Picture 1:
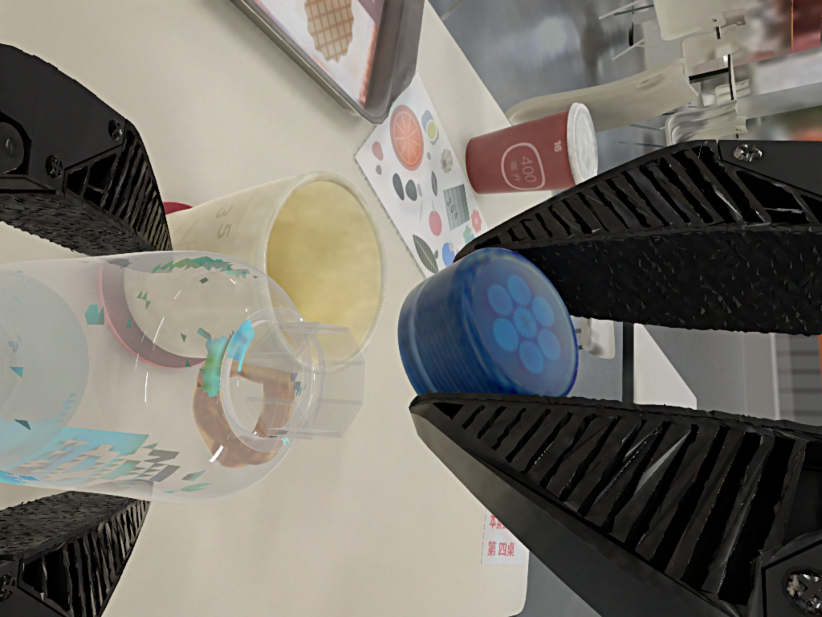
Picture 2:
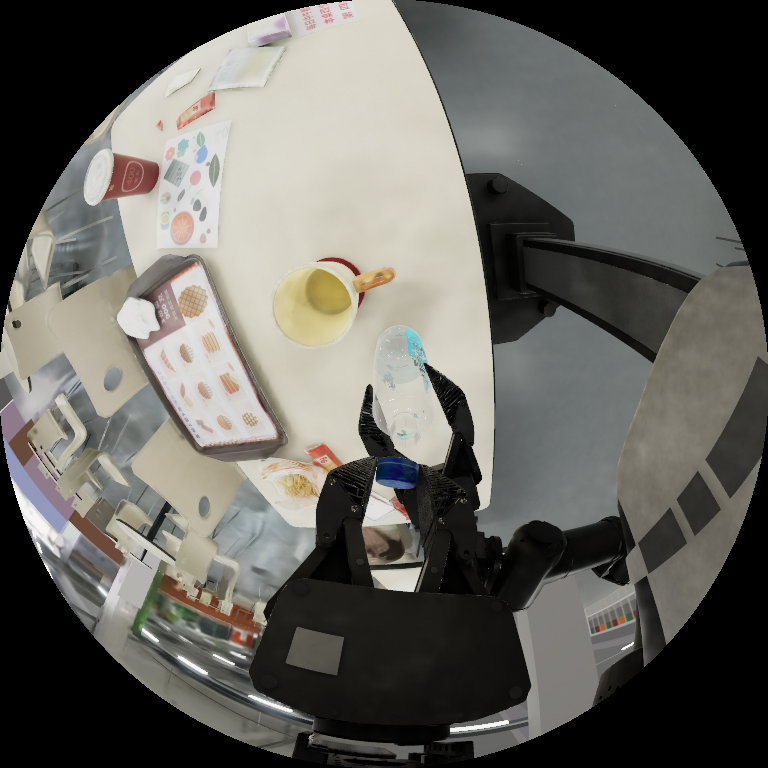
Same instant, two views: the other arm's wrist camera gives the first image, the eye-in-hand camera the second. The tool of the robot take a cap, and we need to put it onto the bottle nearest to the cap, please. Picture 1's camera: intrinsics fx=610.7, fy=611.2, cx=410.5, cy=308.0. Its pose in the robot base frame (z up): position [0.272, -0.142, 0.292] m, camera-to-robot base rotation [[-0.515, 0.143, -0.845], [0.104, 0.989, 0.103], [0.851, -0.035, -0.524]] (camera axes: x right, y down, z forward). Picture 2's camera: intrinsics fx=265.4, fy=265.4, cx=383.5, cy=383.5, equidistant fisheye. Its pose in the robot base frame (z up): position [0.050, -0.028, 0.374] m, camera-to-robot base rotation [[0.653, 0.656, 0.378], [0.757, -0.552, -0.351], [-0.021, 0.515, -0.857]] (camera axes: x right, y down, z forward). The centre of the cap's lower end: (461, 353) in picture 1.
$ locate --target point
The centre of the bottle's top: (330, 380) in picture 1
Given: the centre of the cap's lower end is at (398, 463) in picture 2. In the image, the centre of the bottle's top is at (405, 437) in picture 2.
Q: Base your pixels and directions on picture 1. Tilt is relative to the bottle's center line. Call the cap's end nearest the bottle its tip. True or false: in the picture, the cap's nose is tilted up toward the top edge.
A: False

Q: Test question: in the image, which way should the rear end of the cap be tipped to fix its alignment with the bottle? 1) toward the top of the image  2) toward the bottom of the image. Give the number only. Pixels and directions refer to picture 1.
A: 2

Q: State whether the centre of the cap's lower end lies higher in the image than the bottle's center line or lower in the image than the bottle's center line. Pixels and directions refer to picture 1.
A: Higher

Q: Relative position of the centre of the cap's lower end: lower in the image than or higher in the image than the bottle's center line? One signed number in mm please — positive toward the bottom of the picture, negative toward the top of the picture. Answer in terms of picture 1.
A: -6.0

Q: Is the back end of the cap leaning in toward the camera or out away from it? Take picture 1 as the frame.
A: toward

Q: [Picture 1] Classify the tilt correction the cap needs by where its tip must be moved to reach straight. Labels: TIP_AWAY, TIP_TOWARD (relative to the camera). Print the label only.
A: TIP_TOWARD

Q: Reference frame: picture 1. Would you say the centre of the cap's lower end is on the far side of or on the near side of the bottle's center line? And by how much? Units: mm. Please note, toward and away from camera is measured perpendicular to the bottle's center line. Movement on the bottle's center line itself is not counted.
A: Far side, 3.1 mm

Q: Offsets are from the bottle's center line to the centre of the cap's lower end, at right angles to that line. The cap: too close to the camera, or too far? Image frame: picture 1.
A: Too far
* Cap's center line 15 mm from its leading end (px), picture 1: (518, 325)
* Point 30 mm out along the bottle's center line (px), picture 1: (457, 385)
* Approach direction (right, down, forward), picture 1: [-0.85, 0.03, 0.52]
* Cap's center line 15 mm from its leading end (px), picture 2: (395, 482)
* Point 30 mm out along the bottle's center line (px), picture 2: (407, 464)
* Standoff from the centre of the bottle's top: 29.2 mm
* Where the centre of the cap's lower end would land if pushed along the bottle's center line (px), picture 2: (397, 437)
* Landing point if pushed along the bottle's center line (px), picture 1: (340, 352)
